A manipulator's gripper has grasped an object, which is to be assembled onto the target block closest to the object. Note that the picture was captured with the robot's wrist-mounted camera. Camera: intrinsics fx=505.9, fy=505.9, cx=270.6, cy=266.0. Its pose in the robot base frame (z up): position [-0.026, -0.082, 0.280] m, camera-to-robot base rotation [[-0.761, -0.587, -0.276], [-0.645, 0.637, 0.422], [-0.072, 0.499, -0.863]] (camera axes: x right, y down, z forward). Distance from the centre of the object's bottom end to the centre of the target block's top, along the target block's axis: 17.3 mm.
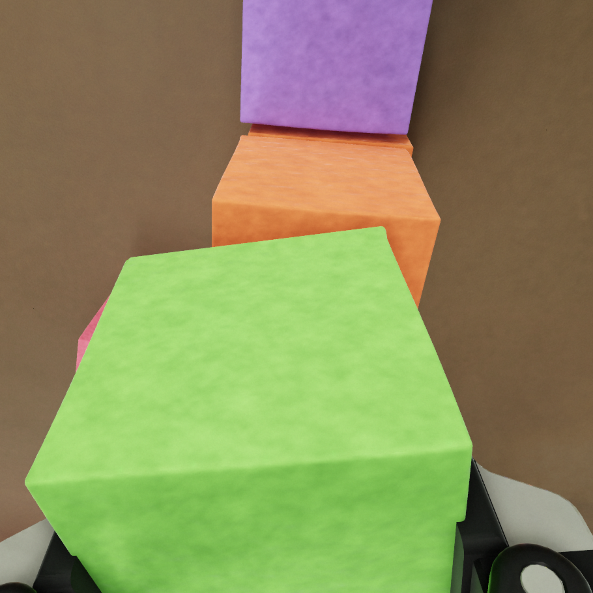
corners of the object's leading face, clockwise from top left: [128, 256], [384, 224], [389, 407], [187, 427]

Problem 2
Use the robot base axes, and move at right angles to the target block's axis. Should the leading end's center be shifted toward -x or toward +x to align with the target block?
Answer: -x
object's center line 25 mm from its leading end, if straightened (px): [264, 408]

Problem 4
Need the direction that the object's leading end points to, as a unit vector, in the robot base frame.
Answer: [0.07, 0.02, -1.00]

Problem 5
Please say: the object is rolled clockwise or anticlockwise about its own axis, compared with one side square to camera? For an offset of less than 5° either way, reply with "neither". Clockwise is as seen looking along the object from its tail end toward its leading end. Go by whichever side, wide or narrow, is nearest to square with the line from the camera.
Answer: anticlockwise

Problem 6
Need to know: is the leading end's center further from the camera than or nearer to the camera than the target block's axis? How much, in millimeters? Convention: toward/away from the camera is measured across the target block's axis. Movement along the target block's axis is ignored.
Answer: 0 mm
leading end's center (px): [272, 339]
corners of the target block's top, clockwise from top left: [209, 198], [443, 218], [398, 392], [209, 374]
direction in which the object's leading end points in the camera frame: [0.00, -0.53, 0.85]

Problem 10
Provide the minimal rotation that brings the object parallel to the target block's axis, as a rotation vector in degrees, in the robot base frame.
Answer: [-1, 4, 0]
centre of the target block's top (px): [313, 304]

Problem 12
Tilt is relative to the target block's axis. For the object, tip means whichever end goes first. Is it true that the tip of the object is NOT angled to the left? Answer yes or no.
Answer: no

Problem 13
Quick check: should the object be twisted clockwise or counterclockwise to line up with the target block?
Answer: clockwise

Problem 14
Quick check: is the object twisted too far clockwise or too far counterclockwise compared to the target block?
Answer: counterclockwise
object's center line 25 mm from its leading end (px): [272, 411]

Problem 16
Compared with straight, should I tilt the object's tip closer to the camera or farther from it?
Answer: Farther from the camera.
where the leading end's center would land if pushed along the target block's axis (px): [276, 303]

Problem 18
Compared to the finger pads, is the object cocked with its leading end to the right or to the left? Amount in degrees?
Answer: 0°
